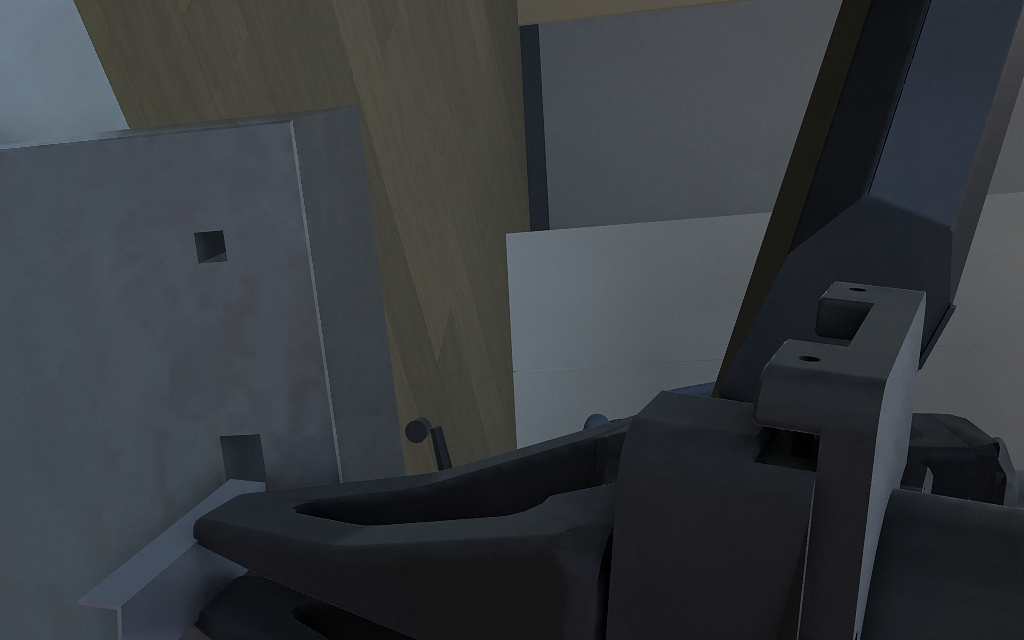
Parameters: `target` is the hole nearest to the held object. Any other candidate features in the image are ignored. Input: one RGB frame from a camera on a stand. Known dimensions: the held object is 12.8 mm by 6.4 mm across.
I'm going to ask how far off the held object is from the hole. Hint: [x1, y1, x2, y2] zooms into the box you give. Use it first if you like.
[100, 380, 360, 640]
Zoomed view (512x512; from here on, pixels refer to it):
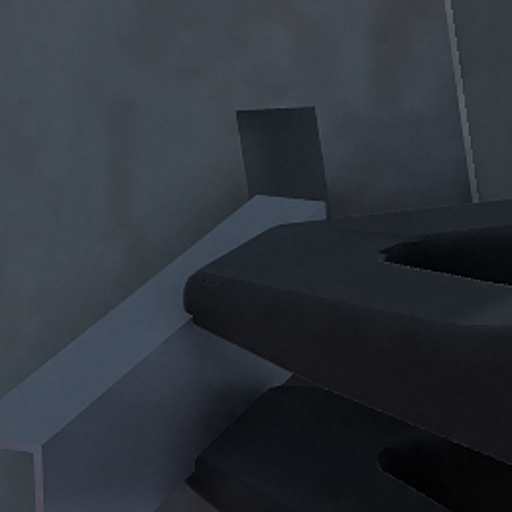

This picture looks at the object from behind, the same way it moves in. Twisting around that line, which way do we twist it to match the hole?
Counterclockwise.

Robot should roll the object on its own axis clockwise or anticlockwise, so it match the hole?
anticlockwise

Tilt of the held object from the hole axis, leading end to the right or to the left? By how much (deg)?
1° right

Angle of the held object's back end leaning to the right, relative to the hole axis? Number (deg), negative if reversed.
-1

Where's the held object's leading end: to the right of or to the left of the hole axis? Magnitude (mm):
1.9 mm right

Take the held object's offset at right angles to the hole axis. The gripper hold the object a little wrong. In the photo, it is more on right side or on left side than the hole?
Right side

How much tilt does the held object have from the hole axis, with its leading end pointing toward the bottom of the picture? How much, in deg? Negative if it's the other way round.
0

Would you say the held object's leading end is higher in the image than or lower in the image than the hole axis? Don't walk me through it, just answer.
lower

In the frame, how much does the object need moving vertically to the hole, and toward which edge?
6.2 mm, toward the top edge

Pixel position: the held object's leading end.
(292, 267)

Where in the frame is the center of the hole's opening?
(286, 183)

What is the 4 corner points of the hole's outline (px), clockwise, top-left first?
(235, 110), (314, 106), (337, 256), (258, 259)

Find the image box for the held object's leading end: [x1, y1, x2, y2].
[256, 194, 327, 340]

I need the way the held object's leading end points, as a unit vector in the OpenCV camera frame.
[0.21, -0.22, 0.95]

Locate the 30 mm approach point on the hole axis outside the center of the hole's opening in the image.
(142, 307)

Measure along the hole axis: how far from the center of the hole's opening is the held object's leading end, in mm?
4.3 mm

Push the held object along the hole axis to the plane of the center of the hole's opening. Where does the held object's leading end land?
(309, 250)

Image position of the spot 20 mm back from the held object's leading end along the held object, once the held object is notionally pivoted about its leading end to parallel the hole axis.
(199, 355)
